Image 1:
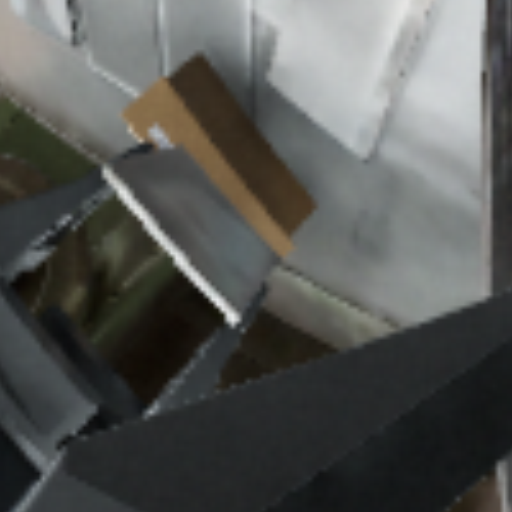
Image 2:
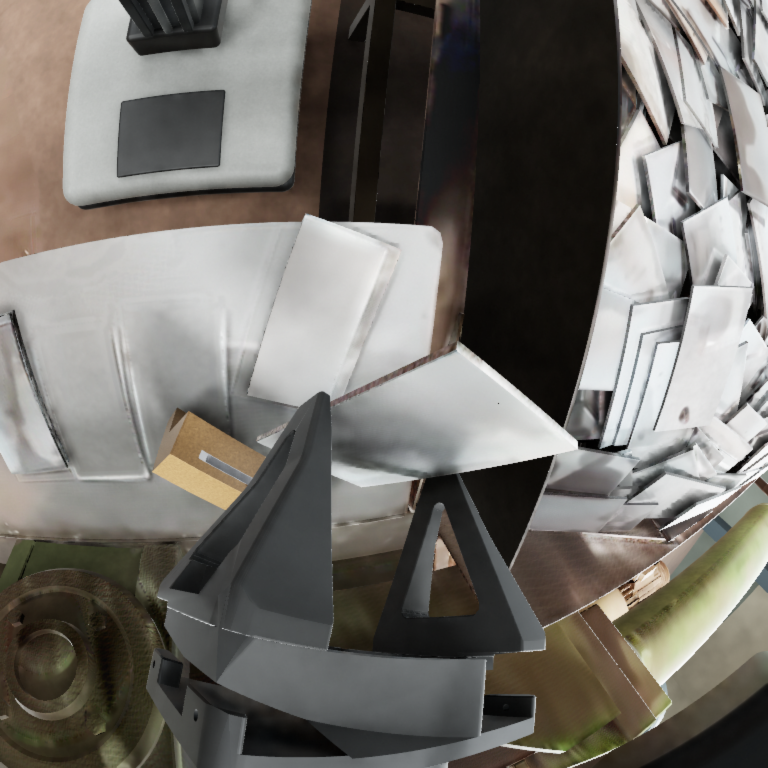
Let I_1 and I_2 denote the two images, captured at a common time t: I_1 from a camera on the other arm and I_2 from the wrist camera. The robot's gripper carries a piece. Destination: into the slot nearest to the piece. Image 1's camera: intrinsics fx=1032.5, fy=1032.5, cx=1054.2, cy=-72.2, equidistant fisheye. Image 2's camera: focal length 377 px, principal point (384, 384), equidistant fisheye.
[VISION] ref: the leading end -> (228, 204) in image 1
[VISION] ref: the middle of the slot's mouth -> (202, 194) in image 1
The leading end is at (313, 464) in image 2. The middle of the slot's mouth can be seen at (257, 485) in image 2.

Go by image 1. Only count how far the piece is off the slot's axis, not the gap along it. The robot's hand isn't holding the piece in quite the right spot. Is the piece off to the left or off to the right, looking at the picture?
It's off to the right.
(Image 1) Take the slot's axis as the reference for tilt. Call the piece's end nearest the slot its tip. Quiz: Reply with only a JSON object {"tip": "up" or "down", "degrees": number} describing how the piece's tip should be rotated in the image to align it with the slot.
{"tip": "down", "degrees": 7.4}
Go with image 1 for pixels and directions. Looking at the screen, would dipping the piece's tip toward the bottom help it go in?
Yes
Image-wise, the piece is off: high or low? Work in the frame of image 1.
Low
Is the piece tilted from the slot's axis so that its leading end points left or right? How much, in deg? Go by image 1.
Right, 13.9 degrees
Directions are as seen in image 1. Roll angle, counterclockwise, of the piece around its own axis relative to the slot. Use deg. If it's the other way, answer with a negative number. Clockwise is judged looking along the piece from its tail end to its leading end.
+3.1
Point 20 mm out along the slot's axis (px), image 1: (204, 194)
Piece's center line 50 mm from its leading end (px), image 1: (205, 219)
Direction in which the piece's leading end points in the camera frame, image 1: [-0.58, 0.14, 0.80]
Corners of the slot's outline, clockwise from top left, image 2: (208, 454), (303, 504), (302, 511), (205, 461)
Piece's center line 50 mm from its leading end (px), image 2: (377, 448)
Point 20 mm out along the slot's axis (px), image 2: (277, 474)
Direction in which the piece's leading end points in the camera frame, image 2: [-0.63, 0.29, 0.72]
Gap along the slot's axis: 36 mm
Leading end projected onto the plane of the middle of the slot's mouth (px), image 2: (272, 483)
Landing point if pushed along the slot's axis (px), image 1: (222, 202)
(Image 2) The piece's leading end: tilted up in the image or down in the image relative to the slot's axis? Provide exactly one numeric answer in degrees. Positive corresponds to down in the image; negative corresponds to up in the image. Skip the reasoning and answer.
-6.0
